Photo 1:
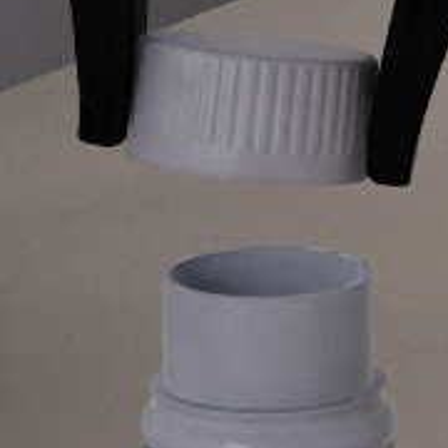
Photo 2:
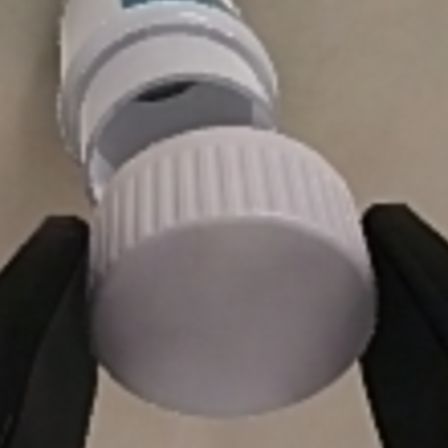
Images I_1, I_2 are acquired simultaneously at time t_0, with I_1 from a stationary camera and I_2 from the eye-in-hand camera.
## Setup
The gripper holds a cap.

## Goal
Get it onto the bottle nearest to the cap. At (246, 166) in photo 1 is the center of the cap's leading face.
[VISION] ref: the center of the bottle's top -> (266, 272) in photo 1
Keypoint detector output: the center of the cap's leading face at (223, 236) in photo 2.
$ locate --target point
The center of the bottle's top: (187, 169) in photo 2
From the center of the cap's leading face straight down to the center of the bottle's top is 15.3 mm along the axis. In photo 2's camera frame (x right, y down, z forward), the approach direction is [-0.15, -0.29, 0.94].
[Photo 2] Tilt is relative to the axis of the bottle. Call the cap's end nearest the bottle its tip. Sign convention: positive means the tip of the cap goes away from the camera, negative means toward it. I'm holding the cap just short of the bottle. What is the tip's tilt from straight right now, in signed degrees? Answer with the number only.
-5
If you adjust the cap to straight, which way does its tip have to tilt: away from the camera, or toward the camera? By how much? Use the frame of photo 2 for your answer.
Away from the camera, 5 degrees
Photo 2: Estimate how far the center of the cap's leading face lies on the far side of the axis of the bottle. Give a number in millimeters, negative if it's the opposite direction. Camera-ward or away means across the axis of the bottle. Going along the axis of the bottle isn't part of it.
+3.2
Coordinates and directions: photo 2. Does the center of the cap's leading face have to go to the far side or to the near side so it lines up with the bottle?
near side
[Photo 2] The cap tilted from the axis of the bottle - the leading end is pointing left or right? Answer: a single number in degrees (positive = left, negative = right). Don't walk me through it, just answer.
-7
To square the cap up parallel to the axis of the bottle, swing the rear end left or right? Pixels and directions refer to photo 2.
right
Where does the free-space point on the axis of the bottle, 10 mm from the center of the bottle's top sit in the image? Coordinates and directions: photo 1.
(265, 206)
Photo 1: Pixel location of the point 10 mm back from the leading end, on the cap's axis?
(253, 99)
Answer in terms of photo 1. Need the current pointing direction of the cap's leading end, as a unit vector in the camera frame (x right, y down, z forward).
[-0.11, 0.99, 0.11]
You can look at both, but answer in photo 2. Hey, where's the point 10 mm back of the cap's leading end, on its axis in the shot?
(229, 285)
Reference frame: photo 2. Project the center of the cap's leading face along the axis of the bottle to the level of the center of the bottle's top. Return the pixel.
(206, 183)
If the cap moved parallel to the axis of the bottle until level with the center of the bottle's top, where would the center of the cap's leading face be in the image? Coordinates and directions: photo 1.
(248, 267)
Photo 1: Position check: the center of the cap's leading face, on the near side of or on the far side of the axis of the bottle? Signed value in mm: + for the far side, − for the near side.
+2.8
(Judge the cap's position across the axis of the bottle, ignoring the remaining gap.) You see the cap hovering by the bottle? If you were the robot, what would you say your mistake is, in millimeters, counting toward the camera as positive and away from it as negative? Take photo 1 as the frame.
-2.8 mm
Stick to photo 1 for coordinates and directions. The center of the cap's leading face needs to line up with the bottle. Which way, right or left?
right
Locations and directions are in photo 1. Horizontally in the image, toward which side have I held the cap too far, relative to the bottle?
The left.
